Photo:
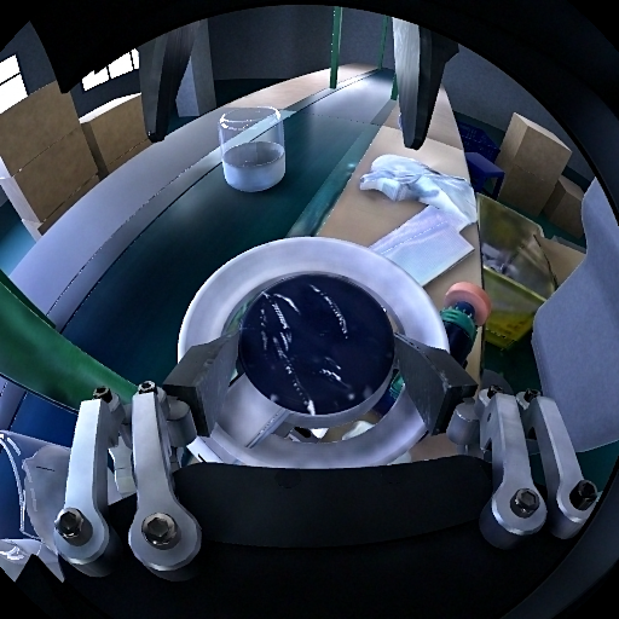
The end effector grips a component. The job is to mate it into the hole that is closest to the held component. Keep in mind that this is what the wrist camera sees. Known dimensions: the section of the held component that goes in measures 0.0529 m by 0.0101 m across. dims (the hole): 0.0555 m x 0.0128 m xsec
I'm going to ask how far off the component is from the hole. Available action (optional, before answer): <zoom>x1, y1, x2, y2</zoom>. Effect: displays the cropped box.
<zoom>220, 340, 350, 470</zoom>
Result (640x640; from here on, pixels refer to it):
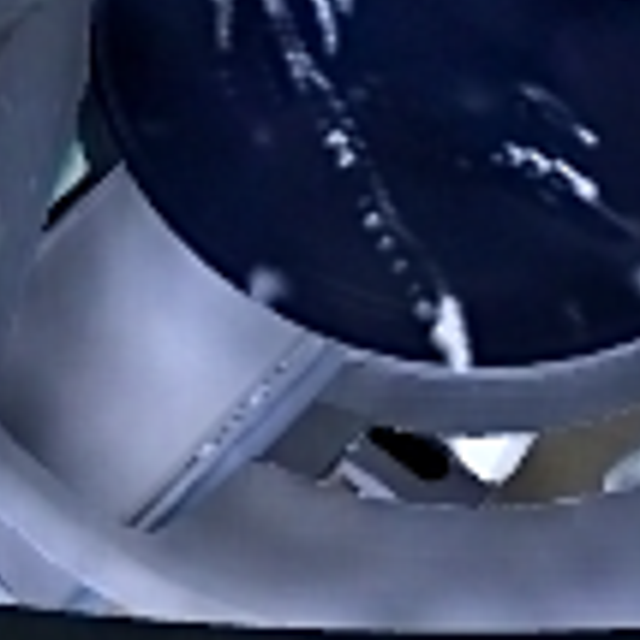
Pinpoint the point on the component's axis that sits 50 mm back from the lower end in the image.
(426, 349)
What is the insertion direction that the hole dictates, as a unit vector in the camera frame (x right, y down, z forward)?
[-0.03, 0.55, 0.83]
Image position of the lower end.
(419, 401)
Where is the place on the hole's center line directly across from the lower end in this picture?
(358, 383)
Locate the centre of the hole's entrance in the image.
(360, 399)
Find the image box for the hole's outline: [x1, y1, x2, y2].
[256, 311, 468, 489]
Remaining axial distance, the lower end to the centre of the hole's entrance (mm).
Unclear from nearly end-on: about 0 to 26 mm. A look from the side would settle it.
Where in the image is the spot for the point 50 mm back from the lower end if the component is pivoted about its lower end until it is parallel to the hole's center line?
(422, 355)
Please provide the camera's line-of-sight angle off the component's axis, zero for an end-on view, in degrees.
12°
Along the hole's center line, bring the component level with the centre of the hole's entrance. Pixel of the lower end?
(418, 416)
